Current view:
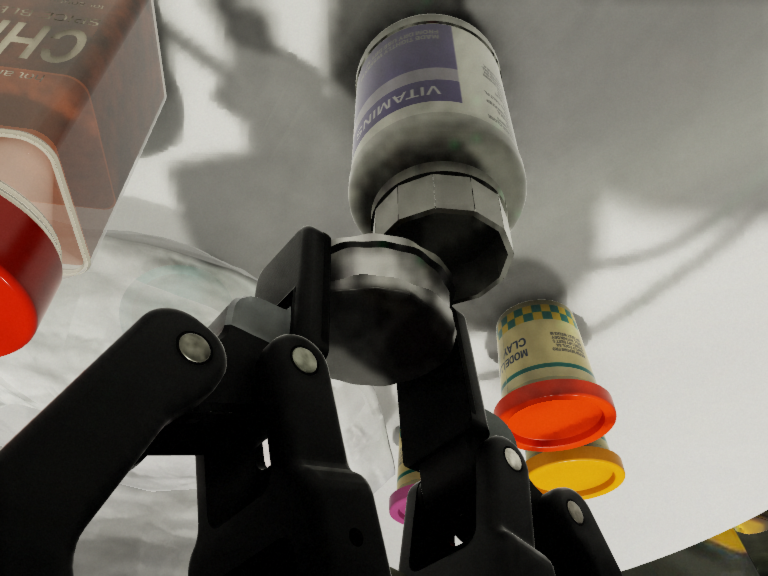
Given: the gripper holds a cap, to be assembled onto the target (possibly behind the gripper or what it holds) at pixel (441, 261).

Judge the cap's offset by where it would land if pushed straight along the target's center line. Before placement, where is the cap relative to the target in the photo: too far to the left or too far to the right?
It's too far to the left.

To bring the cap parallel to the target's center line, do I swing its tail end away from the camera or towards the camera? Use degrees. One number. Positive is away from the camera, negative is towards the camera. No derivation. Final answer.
0.0

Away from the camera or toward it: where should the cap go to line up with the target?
Toward it

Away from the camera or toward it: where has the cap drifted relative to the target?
Away from it
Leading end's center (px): [372, 292]
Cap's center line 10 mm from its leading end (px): [371, 325]
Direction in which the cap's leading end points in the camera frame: [0.02, -0.75, 0.66]
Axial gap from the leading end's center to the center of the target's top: 3 mm
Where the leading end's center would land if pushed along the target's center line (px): [372, 282]
